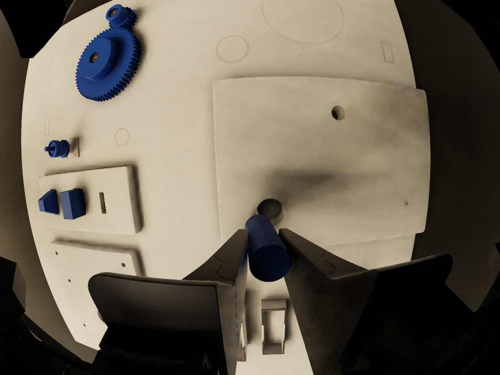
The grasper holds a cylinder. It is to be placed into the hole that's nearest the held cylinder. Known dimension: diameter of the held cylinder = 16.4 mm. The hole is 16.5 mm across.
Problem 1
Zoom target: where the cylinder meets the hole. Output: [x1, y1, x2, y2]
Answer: [210, 180, 320, 290]
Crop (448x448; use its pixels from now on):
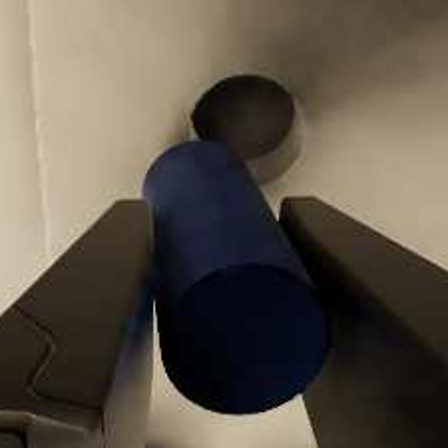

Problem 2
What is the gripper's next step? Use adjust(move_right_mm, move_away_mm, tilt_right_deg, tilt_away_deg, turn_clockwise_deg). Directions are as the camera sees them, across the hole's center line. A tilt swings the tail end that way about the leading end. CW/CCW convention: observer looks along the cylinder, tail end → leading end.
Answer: adjust(7.8, -8.2, -6, 1, 0)
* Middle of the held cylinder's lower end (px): (198, 193)
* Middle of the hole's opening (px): (247, 131)
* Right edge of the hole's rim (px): (304, 126)
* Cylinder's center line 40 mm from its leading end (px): (234, 306)
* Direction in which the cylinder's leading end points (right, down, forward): [-0.06, -0.12, 0.99]

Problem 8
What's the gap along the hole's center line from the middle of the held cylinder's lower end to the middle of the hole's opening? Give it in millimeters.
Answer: Can't tell exactly from nearly end-on: roughly 0 to 5 mm. A side view would settle it.
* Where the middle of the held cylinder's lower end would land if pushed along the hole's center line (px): (198, 188)
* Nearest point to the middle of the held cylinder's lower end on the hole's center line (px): (247, 135)
